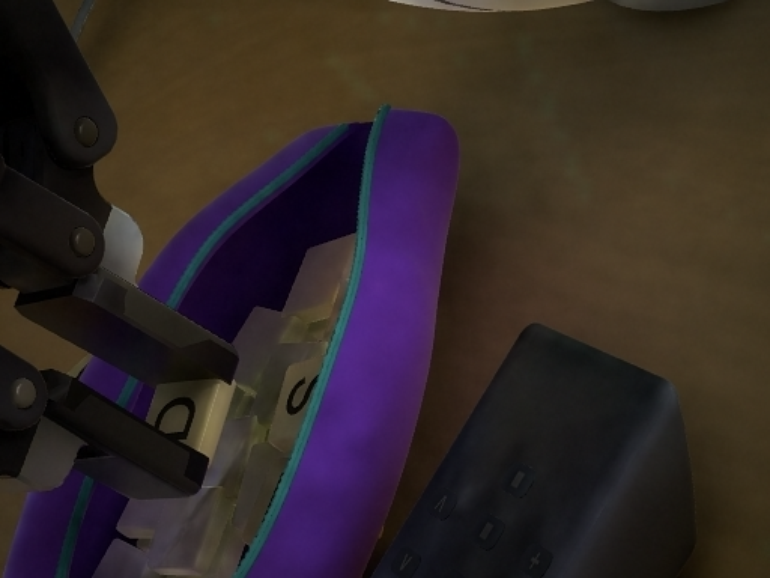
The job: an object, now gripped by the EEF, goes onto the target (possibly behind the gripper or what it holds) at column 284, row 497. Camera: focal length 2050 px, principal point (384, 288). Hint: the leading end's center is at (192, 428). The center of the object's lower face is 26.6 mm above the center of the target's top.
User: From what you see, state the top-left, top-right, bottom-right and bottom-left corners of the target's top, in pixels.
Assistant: (271, 455), (333, 452), (298, 540), (236, 541)

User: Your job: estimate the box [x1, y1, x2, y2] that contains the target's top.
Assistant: [236, 452, 333, 541]

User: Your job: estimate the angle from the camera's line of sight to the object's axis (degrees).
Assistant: 55.9

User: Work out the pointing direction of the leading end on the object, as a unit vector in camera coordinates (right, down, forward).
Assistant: [0.66, 0.46, 0.60]

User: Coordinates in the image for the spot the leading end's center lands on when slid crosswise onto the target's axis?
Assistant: (187, 430)

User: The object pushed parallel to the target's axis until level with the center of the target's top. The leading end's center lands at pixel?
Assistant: (290, 495)

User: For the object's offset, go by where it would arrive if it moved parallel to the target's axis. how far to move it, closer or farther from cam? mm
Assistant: farther, 1.3 mm

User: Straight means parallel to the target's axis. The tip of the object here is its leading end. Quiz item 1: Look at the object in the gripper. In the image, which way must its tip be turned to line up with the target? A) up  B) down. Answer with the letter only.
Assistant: B

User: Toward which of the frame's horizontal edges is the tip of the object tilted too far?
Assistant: Toward the top edge

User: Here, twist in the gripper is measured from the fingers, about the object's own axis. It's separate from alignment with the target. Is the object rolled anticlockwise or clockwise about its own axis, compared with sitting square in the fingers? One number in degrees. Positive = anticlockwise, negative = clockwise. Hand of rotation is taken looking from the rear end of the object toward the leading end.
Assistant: 1.1

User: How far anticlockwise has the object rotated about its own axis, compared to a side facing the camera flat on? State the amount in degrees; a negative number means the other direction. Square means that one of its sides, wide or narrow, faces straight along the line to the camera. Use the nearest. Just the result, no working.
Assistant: 21.7

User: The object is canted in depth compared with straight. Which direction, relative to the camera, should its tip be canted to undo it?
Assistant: Toward the camera

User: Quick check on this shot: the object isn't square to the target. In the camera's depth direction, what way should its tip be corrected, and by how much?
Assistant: Toward the camera, 3.8°
